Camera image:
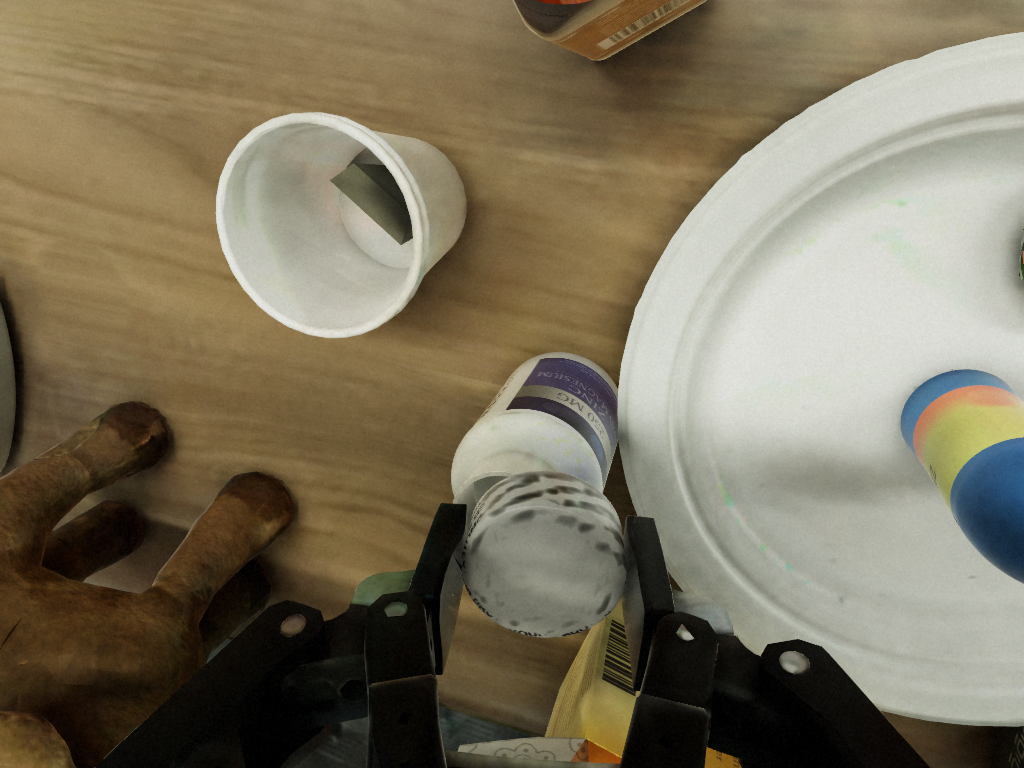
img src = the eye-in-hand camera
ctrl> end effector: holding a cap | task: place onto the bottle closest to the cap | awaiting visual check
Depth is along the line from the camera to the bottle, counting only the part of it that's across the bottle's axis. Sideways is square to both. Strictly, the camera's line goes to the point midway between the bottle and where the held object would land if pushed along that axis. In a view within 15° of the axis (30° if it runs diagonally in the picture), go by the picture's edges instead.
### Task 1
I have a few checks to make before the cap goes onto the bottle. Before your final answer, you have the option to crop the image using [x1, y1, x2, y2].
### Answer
[320, 320, 730, 730]
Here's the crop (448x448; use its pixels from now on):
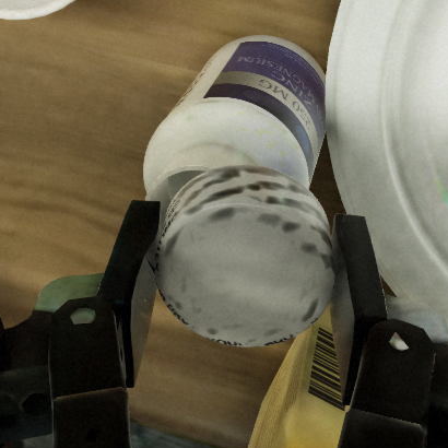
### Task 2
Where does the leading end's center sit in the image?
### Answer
(246, 232)
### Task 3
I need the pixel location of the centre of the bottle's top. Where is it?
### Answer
(202, 221)
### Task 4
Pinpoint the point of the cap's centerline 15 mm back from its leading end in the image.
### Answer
(243, 272)
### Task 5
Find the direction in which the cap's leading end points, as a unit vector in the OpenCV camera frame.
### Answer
[0.09, -0.38, 0.92]
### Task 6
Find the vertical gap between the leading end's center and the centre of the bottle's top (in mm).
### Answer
7 mm
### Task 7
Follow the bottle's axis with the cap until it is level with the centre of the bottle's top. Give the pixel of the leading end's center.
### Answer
(252, 217)
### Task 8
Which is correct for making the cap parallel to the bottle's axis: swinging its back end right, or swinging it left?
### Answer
Left
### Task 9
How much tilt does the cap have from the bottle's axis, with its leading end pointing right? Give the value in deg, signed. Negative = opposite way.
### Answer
-10
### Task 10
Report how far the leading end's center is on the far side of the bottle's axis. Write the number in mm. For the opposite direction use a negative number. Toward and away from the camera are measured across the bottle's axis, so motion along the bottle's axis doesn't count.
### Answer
-7
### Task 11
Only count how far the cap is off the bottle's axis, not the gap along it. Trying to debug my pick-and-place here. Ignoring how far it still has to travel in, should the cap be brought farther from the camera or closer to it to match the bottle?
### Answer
Farther
